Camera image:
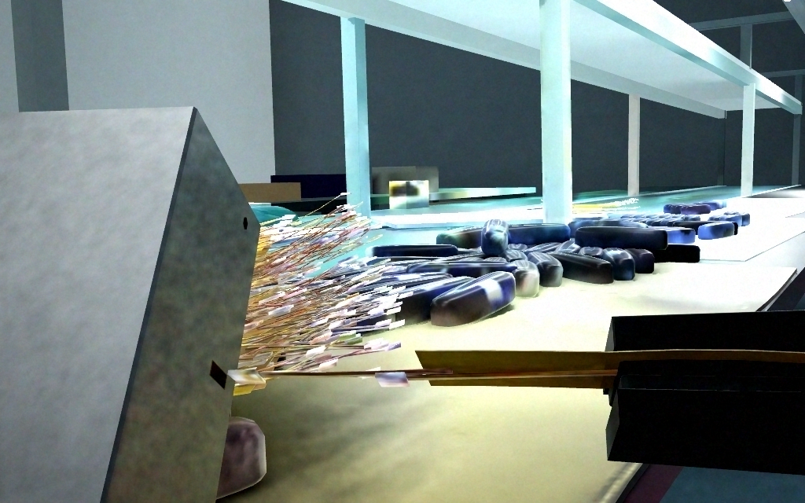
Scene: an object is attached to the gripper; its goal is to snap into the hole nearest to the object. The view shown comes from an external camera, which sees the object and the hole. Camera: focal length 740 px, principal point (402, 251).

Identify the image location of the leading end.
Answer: (233, 377)

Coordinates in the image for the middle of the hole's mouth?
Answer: (218, 375)

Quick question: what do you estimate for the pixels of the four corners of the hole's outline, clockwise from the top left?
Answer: (212, 360), (226, 375), (224, 389), (210, 375)

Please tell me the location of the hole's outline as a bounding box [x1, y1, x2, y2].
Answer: [210, 360, 226, 389]

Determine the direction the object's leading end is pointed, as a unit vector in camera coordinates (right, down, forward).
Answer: [-0.98, 0.04, 0.19]

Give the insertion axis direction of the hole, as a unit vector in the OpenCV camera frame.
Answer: [-0.99, 0.01, 0.12]

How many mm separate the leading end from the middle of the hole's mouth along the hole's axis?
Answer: 2.7 mm

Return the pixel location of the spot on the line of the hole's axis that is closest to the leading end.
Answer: (230, 375)

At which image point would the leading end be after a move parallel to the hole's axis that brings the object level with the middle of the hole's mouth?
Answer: (221, 376)

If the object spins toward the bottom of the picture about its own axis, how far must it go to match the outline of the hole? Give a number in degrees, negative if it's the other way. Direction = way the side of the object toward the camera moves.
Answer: -2

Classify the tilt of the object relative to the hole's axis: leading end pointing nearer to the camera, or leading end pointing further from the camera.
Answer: Further

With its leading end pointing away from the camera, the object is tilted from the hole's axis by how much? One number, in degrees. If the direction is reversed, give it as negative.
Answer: 4

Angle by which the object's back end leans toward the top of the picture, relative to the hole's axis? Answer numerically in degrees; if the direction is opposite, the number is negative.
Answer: 1

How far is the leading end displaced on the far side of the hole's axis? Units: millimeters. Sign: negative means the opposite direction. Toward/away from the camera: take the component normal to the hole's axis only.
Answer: 2.0

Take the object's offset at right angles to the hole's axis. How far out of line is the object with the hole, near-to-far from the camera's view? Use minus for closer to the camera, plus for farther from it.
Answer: +2.0 mm
